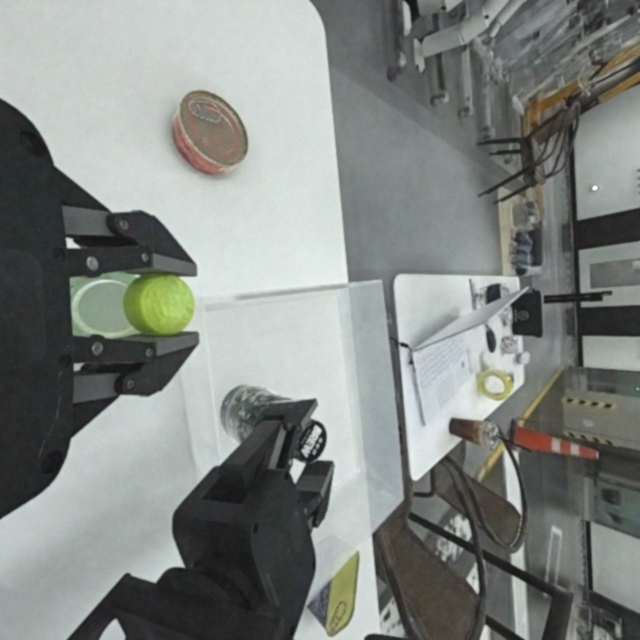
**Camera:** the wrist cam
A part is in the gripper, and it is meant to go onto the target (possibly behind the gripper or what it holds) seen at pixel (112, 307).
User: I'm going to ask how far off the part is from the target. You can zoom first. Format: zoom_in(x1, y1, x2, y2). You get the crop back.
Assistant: zoom_in(0, 190, 230, 420)
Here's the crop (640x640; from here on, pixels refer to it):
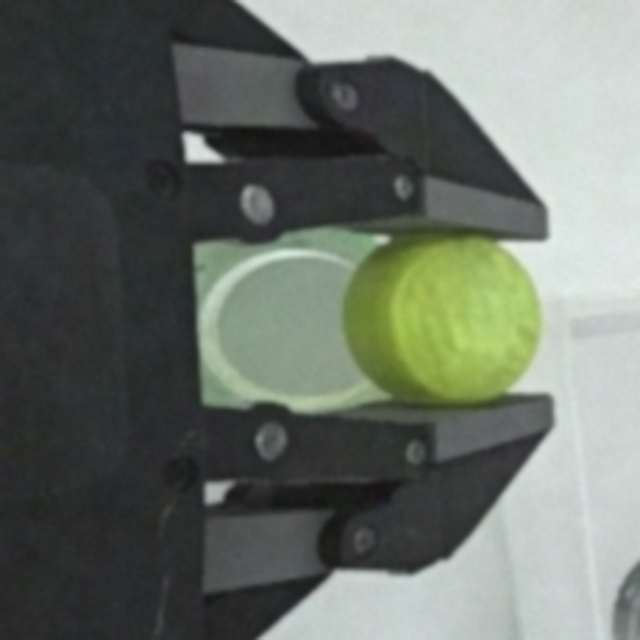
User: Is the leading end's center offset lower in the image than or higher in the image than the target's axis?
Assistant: Higher
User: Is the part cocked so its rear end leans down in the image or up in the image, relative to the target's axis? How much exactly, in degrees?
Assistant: 1.4° down
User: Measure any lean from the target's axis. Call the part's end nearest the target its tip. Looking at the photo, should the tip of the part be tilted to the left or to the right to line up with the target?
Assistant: To the right.
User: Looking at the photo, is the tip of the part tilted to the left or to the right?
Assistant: To the left.
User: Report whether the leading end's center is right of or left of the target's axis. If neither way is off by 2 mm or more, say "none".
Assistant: Right
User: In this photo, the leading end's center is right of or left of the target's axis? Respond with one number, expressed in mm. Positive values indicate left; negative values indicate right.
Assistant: -15.5
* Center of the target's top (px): (311, 326)
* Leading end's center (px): (432, 319)
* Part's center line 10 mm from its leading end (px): (468, 318)
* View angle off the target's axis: 7.3°
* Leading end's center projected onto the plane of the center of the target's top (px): (408, 325)
